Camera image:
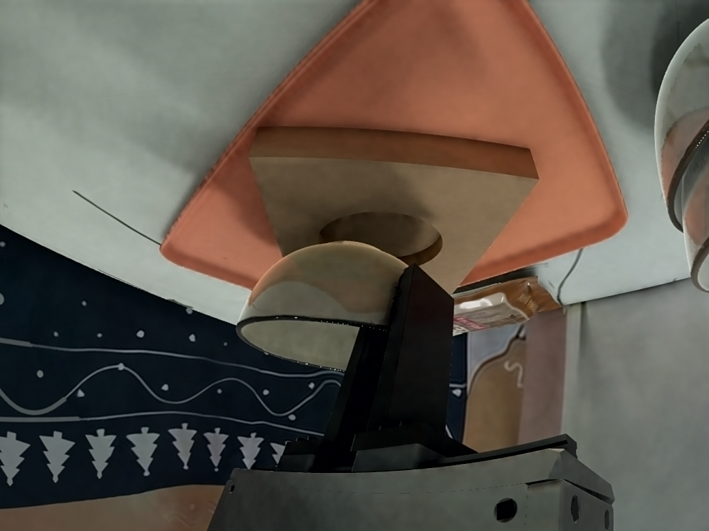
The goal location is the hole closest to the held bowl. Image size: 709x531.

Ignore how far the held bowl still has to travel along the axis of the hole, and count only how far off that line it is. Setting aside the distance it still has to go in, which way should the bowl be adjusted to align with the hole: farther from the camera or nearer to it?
Nearer
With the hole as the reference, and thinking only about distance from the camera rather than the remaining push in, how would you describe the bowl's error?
Further from the camera than the target
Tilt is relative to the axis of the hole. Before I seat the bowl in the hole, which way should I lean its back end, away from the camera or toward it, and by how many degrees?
Away from the camera, by 3 degrees.
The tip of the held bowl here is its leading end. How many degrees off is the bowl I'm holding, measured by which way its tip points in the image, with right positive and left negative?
4°
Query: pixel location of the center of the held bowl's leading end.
(352, 260)
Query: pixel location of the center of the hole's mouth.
(379, 246)
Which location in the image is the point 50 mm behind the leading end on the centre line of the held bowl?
(341, 340)
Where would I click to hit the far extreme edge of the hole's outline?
(376, 271)
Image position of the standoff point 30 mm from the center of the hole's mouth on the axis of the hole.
(378, 293)
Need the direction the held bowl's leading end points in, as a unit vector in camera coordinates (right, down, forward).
[0.11, -0.89, 0.45]
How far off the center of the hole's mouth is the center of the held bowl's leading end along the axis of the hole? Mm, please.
7.4 mm
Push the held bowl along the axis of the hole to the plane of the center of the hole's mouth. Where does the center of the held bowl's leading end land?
(352, 249)
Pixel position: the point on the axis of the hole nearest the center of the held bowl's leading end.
(379, 257)
